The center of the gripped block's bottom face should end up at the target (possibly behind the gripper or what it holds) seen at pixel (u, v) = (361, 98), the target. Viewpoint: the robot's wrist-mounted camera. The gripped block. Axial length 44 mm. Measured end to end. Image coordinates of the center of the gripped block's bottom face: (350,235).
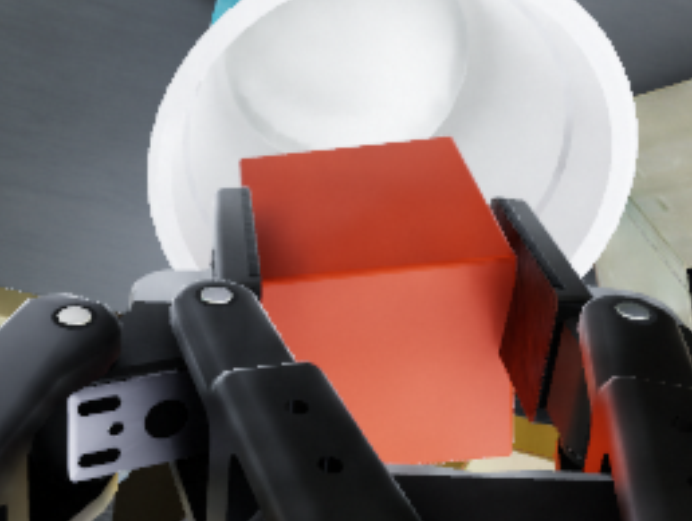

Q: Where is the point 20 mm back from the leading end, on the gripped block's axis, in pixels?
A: (365,291)
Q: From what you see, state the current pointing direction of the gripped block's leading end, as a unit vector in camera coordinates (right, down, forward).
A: [0.02, -0.43, 0.90]
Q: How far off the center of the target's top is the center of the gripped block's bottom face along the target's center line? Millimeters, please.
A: 41.3 mm
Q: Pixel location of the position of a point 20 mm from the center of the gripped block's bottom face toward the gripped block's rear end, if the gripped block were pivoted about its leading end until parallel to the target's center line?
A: (366,291)
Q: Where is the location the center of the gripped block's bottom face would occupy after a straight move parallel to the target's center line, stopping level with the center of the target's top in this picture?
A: (326,146)
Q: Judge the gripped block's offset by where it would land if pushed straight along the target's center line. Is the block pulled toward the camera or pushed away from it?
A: pushed
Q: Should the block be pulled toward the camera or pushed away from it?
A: pulled
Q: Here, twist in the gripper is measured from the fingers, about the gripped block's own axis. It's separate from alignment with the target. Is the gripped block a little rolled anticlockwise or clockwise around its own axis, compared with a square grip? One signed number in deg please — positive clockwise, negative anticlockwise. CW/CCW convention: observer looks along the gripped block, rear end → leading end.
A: -10
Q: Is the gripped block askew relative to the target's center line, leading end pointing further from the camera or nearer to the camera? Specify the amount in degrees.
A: 0°
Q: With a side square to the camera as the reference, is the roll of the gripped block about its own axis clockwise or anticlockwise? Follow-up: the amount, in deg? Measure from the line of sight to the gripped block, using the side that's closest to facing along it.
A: Clockwise, 9°
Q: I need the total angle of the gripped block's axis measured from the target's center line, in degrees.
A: 1°
